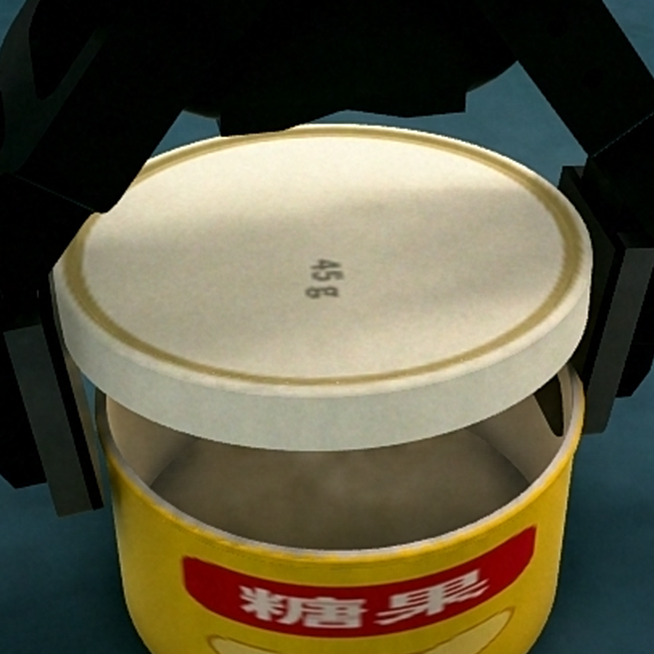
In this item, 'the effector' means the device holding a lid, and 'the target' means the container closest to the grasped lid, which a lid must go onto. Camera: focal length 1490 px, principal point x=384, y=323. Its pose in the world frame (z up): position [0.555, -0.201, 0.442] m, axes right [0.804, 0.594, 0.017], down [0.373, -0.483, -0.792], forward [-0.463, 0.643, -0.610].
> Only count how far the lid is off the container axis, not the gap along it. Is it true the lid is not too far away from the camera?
No
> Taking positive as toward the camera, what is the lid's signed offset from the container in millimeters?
-4.3 mm
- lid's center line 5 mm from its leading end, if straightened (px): x=325, y=263
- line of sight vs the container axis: 50 deg
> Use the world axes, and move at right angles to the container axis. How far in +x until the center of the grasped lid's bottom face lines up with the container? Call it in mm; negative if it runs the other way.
4.3
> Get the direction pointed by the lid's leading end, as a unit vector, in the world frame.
[0.06, -0.06, -1.00]
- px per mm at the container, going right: 6.8
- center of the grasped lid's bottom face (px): x=325, y=291
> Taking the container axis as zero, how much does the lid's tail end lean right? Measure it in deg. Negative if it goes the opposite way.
-1
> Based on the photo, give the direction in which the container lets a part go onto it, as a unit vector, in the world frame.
[0.00, 0.00, -1.00]
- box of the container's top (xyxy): [94, 242, 584, 560]
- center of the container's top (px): x=340, y=380
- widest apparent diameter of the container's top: 492 px
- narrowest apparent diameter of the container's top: 315 px
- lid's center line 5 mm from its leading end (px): x=324, y=261
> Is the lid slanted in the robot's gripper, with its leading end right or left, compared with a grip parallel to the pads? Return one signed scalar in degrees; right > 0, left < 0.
0
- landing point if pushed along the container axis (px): x=326, y=362
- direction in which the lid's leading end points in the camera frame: [0.00, 0.84, 0.54]
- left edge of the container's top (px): x=93, y=381
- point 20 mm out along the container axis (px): x=340, y=269
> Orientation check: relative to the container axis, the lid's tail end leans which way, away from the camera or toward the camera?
away
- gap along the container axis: 13.1 mm
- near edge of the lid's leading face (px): x=324, y=452
